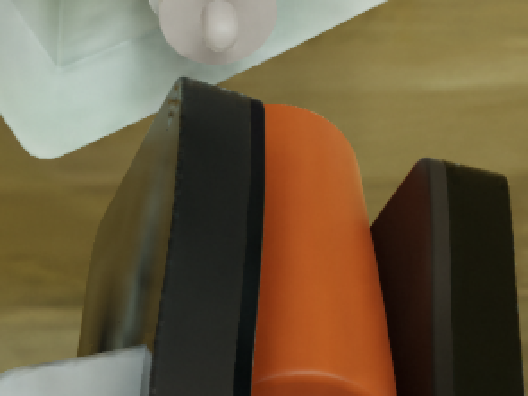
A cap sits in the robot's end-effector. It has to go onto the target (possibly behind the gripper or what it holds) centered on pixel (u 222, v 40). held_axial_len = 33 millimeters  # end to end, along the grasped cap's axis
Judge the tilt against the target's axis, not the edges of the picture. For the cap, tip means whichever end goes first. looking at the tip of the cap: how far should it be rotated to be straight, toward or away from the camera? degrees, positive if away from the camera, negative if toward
+6°
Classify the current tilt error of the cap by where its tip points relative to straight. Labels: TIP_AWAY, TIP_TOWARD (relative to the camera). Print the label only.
TIP_TOWARD
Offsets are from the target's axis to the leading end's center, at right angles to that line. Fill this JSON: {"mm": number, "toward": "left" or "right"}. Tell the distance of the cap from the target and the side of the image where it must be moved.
{"mm": 2.0, "toward": "left"}
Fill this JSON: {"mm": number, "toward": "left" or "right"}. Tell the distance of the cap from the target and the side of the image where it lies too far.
{"mm": 2.0, "toward": "right"}
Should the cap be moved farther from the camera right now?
No
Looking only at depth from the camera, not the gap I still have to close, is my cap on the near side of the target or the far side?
It's on the far side.
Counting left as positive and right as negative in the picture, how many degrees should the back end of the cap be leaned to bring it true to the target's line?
-2°
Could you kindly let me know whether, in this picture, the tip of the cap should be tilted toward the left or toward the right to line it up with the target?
The tip should be tilted toward the left.
